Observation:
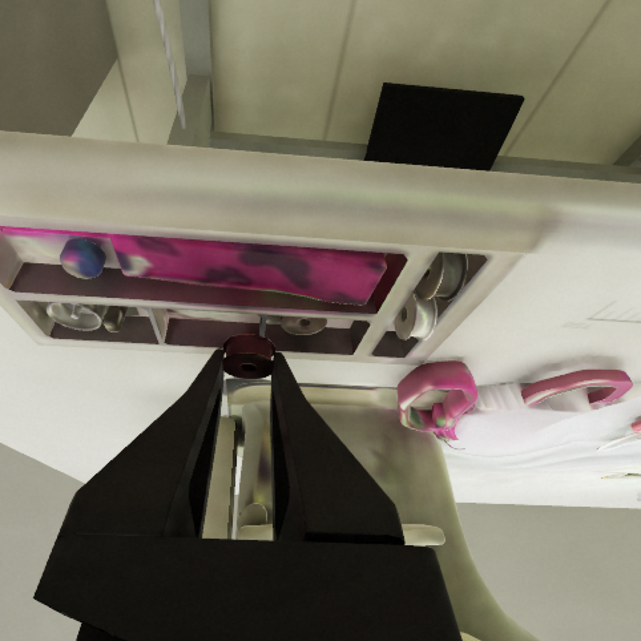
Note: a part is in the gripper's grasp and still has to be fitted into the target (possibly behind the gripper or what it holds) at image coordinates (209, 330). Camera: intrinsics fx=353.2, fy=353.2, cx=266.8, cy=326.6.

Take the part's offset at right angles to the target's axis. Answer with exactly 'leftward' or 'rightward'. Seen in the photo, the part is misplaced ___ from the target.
rightward
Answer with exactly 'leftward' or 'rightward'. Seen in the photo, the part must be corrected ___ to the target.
leftward
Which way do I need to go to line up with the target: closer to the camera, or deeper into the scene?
Deeper into the scene.
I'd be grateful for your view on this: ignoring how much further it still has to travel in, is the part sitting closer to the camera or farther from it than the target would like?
closer
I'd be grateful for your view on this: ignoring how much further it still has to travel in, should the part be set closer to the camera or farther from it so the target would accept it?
farther
